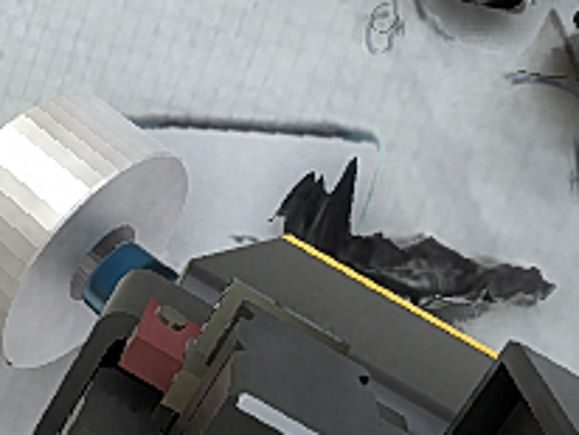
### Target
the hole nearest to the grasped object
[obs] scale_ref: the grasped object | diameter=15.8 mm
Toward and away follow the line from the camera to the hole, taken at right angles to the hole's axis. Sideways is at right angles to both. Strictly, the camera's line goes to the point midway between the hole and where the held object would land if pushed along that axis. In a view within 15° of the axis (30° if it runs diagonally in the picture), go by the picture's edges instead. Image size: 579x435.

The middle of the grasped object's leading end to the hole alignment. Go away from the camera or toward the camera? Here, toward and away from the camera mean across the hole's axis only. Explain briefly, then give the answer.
Leading end at [110, 272], hole at [103, 262]
Gap along the axis ≈ 0.9 mm
Pushed straight in, it lands at [106, 269]
Its miss has a component of 6.8 px away from the camera
Scale that way ≈ 1.98 px/mm
Offset = 6.8 / 1.98 = 3.4 mm
Answer: Toward
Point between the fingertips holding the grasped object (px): [267, 396]
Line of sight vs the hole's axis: 68 degrees
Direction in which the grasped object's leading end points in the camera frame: [-0.74, -0.52, 0.43]
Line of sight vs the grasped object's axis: 68 degrees
